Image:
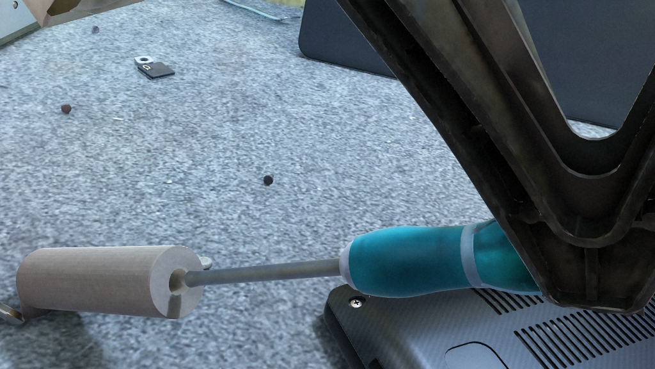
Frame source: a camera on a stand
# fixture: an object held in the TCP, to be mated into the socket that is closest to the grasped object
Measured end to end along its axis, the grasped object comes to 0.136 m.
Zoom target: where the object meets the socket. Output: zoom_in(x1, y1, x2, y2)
zoom_in(150, 230, 280, 360)
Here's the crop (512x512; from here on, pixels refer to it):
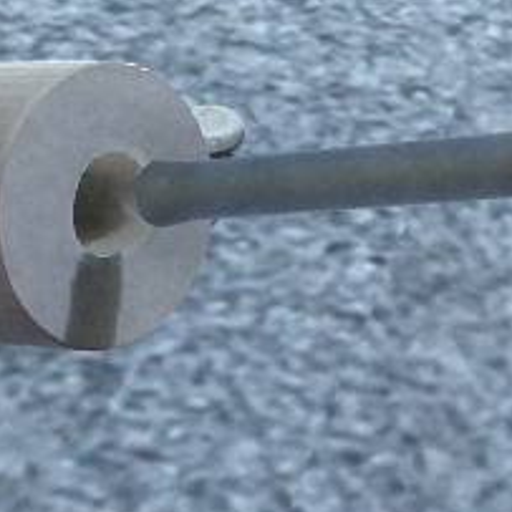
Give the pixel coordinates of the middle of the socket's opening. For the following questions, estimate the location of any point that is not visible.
(111,204)
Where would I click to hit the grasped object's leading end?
(130,196)
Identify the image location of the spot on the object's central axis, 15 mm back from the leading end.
(295,179)
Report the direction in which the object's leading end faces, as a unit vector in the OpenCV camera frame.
[-0.81, 0.16, 0.56]
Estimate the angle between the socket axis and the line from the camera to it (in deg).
42 degrees
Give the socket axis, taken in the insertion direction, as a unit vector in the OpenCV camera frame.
[-0.84, 0.07, 0.54]
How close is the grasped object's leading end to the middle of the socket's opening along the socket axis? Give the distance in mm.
2.1 mm
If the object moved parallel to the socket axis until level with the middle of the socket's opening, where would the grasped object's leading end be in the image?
(107,195)
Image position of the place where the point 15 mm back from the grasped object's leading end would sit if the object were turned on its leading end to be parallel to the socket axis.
(300,201)
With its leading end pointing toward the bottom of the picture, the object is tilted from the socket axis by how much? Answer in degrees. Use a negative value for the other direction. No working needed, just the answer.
5
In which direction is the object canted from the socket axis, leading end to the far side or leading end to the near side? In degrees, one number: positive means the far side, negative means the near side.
2
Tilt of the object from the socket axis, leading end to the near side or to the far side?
Far side
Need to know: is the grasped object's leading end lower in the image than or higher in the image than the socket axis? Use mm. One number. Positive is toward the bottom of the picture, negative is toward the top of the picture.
-0.6
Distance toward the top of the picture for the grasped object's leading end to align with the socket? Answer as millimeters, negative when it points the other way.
-0.6
